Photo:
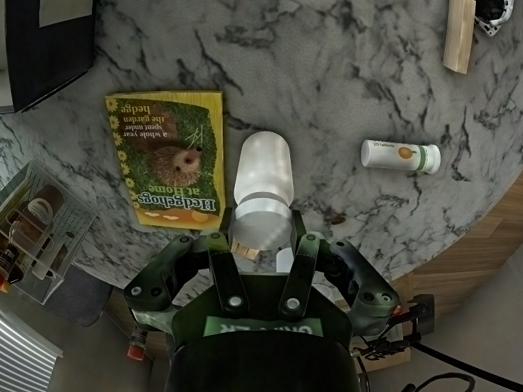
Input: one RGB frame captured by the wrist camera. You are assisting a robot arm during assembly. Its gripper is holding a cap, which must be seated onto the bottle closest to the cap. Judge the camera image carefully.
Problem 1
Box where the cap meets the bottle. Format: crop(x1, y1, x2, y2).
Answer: crop(180, 170, 290, 280)
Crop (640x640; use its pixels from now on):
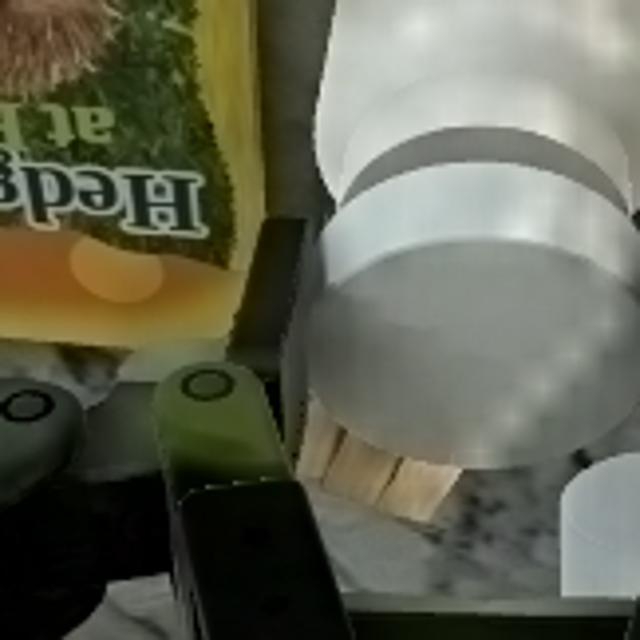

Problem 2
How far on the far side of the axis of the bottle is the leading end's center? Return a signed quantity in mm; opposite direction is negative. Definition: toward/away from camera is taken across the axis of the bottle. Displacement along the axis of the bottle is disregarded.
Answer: 2.4

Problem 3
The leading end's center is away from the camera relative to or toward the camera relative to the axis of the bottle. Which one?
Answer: Away

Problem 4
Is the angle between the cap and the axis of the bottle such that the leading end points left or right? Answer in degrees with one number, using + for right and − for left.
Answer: -1

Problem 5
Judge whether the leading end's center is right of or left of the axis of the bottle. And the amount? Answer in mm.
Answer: 0.2 mm left
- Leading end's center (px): (480, 290)
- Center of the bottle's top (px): (483, 241)
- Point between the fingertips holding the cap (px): (480, 277)
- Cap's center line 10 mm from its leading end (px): (479, 347)
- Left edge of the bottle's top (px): (333, 235)
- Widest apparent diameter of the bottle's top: 299 px
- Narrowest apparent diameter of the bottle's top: 217 px
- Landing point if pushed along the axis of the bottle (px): (481, 254)
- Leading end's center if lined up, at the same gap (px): (482, 278)
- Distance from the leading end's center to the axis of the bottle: 2.4 mm
